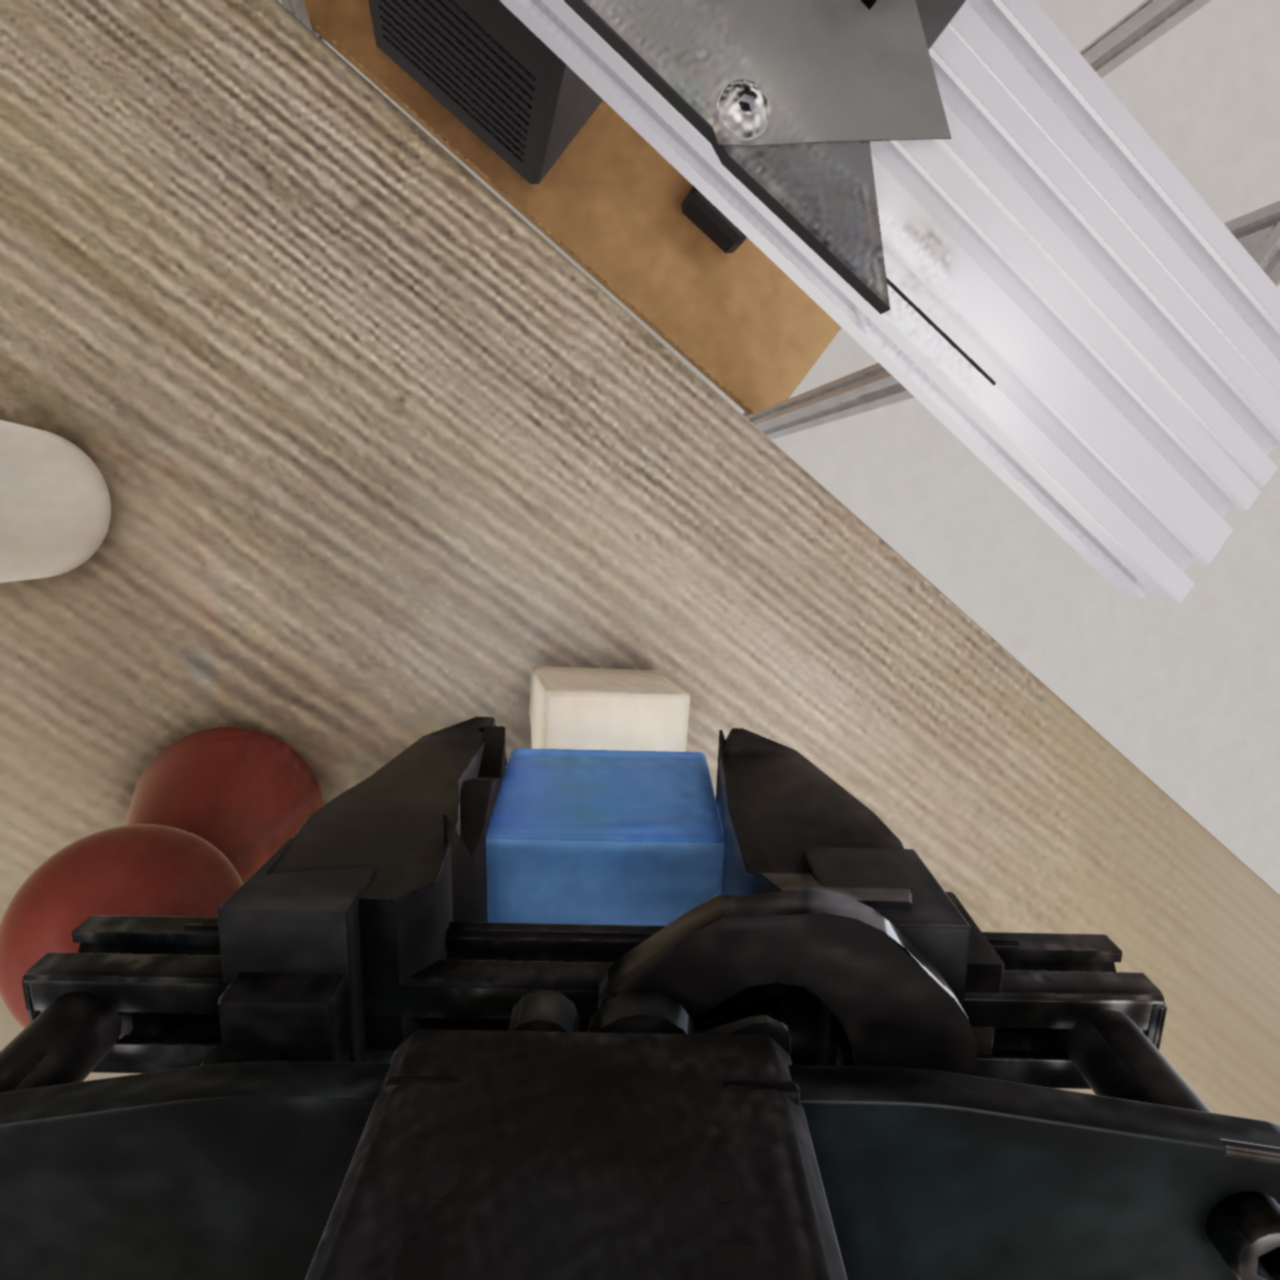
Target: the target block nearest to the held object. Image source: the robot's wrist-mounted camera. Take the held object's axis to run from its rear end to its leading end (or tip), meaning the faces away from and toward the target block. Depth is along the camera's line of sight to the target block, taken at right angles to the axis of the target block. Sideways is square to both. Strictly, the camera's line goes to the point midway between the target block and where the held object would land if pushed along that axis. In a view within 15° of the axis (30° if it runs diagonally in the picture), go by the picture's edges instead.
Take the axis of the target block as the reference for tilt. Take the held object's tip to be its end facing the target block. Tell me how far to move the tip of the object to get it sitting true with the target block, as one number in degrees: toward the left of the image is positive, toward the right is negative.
13°

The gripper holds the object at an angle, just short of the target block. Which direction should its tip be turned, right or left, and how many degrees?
Left, 13 degrees

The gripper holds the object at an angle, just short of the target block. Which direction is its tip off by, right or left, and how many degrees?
Right, 13 degrees

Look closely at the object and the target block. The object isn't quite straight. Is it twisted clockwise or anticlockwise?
anticlockwise

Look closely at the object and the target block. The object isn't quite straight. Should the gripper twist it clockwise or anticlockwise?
clockwise

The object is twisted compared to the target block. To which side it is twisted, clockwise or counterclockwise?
Counterclockwise

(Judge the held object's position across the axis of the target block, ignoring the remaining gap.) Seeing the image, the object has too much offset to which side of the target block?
The left

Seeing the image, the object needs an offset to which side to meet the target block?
The right

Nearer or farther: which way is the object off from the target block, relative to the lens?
Nearer

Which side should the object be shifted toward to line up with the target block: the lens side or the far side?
the far side

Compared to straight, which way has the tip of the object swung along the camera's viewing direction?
Toward the camera

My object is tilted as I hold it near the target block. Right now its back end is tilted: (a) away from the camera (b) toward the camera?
a
